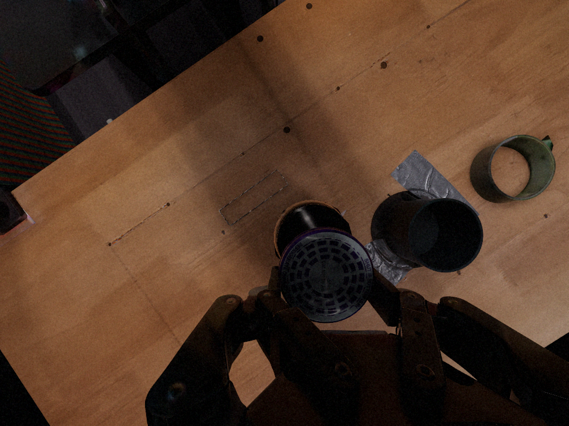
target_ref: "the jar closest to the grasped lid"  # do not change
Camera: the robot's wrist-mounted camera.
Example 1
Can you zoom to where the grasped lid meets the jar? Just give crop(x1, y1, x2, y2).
crop(240, 170, 460, 390)
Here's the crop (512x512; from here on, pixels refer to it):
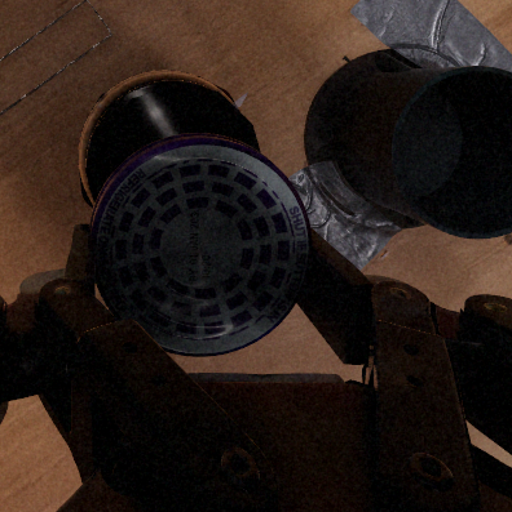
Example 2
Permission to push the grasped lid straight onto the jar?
No. Tilt the grasped lid's rear end 2° left and 3° up in the image, pivoting on its leading end. Shift the grasped lid 5.0 mm left and 19.7 mm up in the image. Then guide it straight on.
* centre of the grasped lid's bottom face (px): (196, 239)
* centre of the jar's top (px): (174, 170)
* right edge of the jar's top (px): (265, 170)
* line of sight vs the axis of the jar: 11°
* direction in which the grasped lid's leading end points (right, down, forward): [-0.01, -0.05, 1.00]
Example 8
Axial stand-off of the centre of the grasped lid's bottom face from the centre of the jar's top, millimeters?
Can't tell exactly from nearly end-on: roughly 7 to 25 mm. A side view would settle it.
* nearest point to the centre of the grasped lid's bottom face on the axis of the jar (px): (180, 176)
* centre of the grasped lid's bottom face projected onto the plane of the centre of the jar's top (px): (189, 228)
